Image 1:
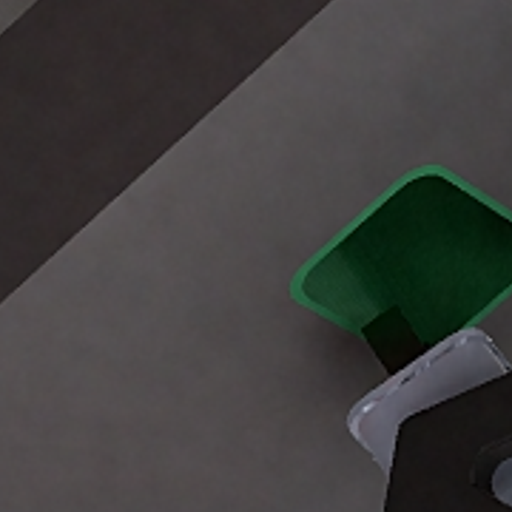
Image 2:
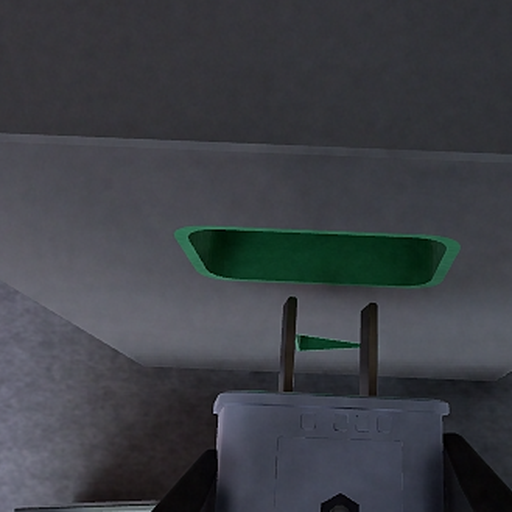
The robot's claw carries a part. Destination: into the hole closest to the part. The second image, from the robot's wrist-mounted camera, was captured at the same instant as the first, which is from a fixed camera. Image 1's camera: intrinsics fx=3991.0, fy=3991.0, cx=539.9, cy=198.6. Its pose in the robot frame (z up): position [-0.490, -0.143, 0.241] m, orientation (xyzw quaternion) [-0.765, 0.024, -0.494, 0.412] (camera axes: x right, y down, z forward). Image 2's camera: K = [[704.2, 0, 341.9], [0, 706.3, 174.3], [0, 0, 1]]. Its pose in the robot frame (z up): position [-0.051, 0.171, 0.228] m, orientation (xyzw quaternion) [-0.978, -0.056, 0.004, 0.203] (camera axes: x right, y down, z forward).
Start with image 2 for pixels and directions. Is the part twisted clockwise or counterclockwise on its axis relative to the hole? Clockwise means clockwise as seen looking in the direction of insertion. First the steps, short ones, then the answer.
Across its leading end, its midline runs from [285, 300] to [373, 306]
Matched to the hole, that would run from [285, 302] to [374, 304]
So it's rolled about 11° clockwise
Final answer: Clockwise

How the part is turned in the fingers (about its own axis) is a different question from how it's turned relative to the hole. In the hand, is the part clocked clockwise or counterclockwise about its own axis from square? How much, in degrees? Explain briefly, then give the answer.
Across its leading end, its midline runs from [285, 300] to [373, 306]
Square in the fingers, that would run from [285, 302] to [374, 304]
So it's rolled about 12° clockwise
Final answer: 12° clockwise

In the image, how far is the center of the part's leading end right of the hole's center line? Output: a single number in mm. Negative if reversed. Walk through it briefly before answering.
Leading end at [330, 303], hole at [318, 260]
Gap along the axis ≈ 4.2 mm
Pushed straight in, it lands at [331, 278]
Its miss has a component of 13.6 px right
Scale that way ≈ 6.34 px/mm
Offset = 13.6 / 6.34 = 2.1 mm
Final answer: 2.1

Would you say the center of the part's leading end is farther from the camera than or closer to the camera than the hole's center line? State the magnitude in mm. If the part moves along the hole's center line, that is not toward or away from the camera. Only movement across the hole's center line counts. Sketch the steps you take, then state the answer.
Image 2: leading end at [330, 303], hole at [318, 260]
Image 1: leading end at [394, 336], hole at [423, 267]
Let g be the gap along the axis, d the offset away from image 2's camera, and s the offset to the right in image 2
s ≈ 2.1 mm
In image 2 it looks 6.7 mm out along the axis: 0.96 g + 0.28 d = 6.7
In image 1 it looks -8.8 mm across the axis (right is positive): -0.97 d + 0.23 s = -8.8
Solving: g = 4.2 mm, d = 9.6 mm
Final answer: 9.6 mm farther
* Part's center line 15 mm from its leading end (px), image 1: [444, 412]
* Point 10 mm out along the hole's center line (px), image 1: [456, 316]
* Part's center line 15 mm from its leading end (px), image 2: [327, 400]
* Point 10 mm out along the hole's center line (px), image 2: [314, 327]
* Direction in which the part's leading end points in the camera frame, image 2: [0.02, -0.92, 0.40]
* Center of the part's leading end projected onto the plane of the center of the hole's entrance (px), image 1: [381, 315]

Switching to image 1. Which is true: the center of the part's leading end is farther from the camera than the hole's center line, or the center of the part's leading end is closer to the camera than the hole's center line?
Farther

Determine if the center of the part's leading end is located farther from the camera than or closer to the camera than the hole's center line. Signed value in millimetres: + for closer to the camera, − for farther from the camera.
-4.3
